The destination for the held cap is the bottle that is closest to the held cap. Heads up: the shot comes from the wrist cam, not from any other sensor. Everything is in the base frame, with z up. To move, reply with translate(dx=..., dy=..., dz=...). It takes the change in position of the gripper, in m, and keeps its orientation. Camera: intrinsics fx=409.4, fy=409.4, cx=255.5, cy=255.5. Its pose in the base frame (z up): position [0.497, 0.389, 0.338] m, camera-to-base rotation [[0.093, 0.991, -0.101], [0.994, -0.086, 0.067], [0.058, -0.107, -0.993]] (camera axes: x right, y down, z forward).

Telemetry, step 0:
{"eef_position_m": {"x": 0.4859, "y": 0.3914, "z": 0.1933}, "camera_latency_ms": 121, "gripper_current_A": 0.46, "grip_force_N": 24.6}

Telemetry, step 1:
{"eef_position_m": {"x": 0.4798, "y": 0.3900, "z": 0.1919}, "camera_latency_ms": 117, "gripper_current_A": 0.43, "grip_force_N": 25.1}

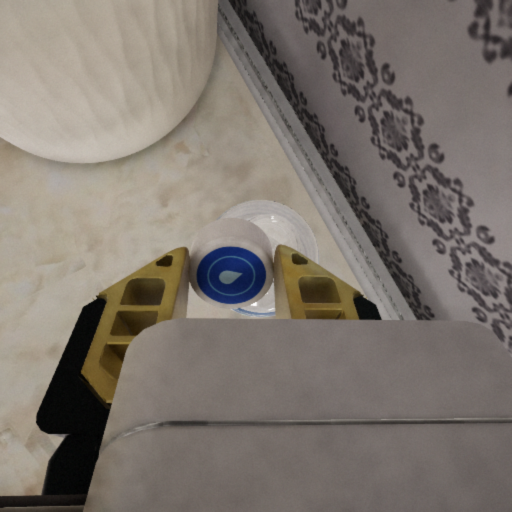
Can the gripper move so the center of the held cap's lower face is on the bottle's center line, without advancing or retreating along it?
translate(dx=-0.0037, dy=0.0159, dz=0.0000)
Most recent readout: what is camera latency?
117 ms
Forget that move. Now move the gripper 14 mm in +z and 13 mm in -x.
translate(dx=-0.0130, dy=0.0000, dz=0.0140)
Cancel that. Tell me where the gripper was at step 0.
{"x": 0.4859, "y": 0.3914, "z": 0.1933}
